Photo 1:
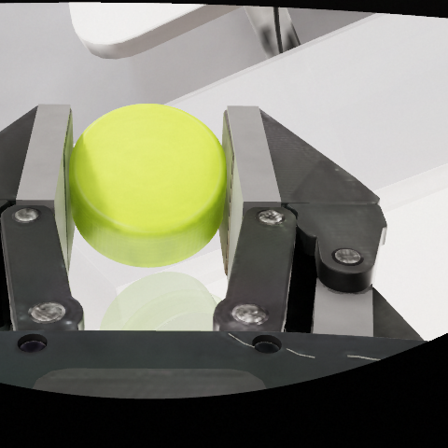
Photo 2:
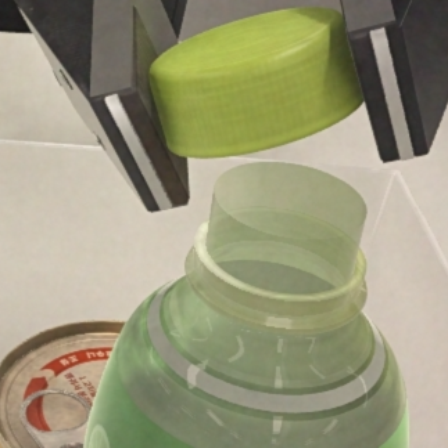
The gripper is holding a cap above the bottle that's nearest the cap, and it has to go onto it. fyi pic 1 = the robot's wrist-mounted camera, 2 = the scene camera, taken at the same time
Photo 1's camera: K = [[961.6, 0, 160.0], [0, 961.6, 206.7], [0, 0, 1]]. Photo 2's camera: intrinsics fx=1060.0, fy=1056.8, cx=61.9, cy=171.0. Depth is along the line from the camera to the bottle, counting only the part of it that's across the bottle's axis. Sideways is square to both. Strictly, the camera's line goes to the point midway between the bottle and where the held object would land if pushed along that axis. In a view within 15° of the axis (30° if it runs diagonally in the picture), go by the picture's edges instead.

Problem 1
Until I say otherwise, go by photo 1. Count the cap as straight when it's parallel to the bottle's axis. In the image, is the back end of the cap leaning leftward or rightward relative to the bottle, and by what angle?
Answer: Rightward, 16°
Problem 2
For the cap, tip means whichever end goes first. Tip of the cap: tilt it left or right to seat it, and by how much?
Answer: Right by 16°
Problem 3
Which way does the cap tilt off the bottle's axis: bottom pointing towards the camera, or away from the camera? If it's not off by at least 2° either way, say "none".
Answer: Away
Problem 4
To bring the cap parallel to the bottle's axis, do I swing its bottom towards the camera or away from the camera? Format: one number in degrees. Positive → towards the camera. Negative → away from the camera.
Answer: 18
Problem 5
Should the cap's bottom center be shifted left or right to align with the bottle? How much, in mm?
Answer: 13.4 mm left
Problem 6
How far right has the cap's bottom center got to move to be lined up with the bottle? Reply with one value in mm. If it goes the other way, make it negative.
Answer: -13.4
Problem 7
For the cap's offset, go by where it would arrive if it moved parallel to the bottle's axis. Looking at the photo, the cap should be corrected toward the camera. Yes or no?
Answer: Yes
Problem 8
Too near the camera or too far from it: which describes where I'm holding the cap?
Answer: Too far from it.
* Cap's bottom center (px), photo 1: (147, 199)
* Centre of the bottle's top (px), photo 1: (155, 325)
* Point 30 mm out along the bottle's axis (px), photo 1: (92, 244)
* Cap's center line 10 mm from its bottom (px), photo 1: (148, 170)
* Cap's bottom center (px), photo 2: (264, 116)
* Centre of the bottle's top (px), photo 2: (289, 198)
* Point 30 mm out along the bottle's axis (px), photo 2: (321, 32)
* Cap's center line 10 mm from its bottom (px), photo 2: (246, 53)
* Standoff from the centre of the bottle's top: 21.4 mm
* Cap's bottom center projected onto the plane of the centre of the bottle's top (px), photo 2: (243, 237)
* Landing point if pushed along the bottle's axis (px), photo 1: (187, 258)
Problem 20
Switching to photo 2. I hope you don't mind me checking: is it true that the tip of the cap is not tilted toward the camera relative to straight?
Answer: No
